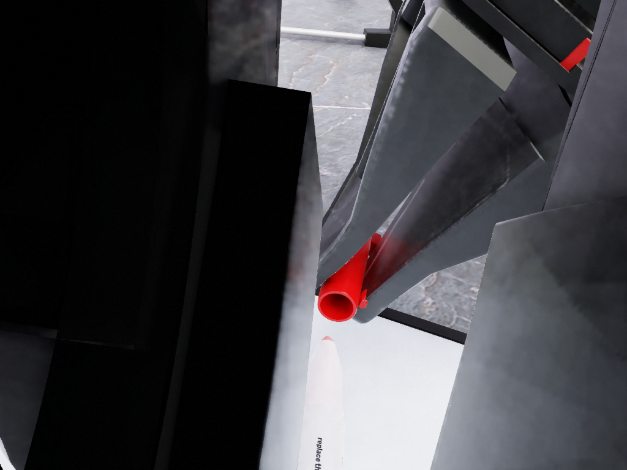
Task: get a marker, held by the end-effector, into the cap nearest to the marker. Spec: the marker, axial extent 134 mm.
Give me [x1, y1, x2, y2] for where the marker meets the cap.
[230, 260, 430, 460]
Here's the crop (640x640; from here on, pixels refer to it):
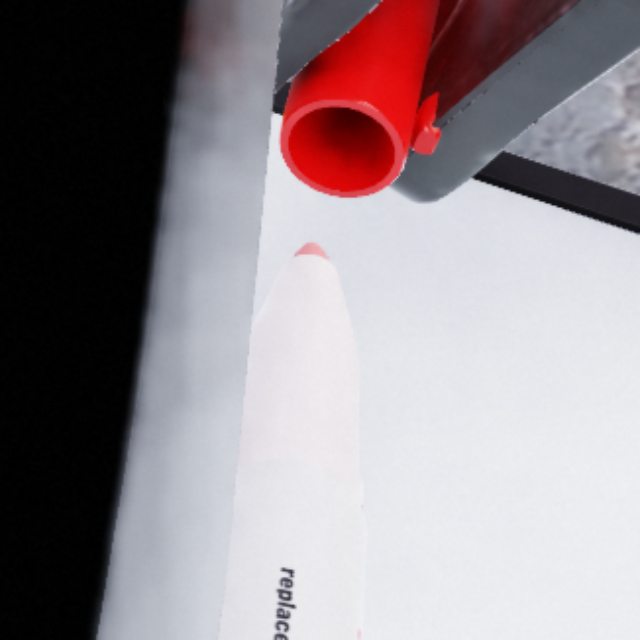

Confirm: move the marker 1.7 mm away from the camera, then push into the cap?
Not yet. Tilt the marker's back end 4 deg left and 12 deg away from the camera, pivoting on its leading end. Then make that move, and guide it straight in.
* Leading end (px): x=312, y=249
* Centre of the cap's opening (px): x=341, y=149
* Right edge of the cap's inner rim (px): x=394, y=162
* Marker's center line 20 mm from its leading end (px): x=296, y=404
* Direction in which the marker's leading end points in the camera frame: [0.07, -0.37, 0.93]
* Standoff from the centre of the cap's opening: 14.2 mm
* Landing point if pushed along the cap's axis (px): x=340, y=132
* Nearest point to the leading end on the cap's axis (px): x=313, y=267
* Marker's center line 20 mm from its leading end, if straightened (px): x=265, y=447
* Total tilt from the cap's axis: 13 deg
